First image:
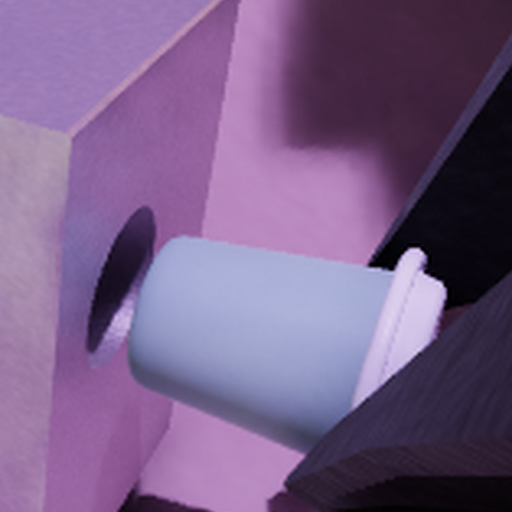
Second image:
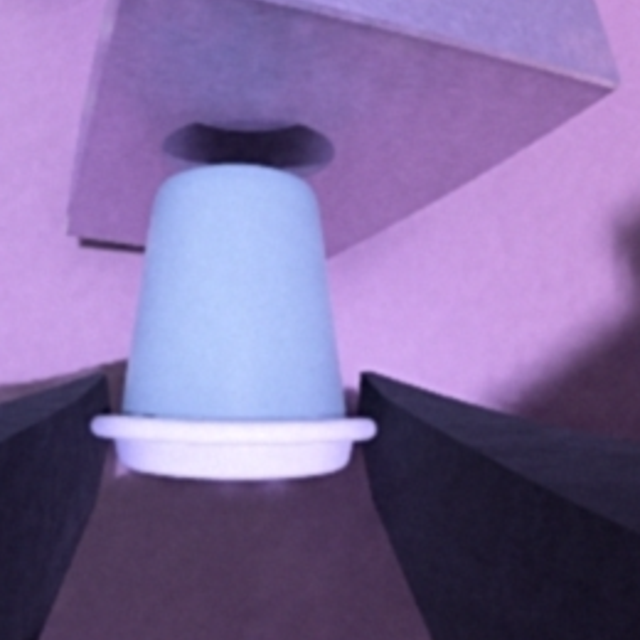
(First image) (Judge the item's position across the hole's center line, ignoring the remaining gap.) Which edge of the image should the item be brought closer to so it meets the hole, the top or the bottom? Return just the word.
top
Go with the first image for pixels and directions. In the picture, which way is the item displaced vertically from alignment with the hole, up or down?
Down
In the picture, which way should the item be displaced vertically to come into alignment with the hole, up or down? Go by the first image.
Up
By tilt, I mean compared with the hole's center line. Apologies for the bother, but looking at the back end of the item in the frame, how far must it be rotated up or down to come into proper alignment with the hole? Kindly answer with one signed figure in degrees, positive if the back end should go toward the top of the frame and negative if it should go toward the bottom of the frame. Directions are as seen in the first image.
-2°
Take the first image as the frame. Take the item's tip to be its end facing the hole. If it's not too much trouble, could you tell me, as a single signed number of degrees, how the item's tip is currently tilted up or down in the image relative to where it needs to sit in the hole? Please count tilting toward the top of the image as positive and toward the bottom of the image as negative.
-2°
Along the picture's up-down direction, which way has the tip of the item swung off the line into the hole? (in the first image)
Downward
